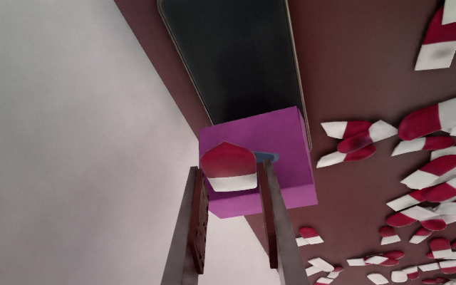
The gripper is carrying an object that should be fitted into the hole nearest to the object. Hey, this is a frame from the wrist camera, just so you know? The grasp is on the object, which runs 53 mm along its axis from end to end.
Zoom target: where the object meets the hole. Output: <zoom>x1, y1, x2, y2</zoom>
<zoom>170, 80, 320, 230</zoom>
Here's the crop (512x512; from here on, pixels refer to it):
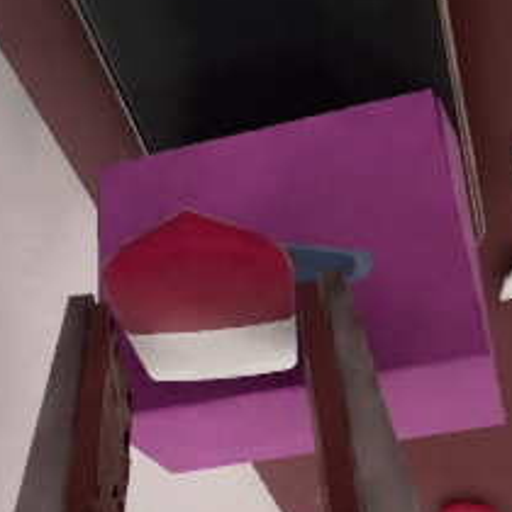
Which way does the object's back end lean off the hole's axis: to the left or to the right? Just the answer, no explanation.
right
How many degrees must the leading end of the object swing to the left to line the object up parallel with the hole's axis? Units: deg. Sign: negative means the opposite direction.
-12.4
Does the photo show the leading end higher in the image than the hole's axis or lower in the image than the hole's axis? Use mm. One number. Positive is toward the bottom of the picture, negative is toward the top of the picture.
18
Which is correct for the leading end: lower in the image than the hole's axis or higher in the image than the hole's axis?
lower
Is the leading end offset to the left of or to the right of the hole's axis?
left
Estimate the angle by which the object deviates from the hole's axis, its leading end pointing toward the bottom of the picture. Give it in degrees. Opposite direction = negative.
-2.8
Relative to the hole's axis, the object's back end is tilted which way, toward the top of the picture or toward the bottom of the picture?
down
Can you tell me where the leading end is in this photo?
(222, 364)
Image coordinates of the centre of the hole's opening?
(273, 270)
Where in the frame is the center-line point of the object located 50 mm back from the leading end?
(187, 237)
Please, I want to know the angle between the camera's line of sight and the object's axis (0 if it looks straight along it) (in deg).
18.1 degrees
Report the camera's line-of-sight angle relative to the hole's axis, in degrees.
28.8 degrees
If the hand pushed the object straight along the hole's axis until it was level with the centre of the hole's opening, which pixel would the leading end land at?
(232, 375)
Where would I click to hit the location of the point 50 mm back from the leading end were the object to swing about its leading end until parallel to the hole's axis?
(100, 228)
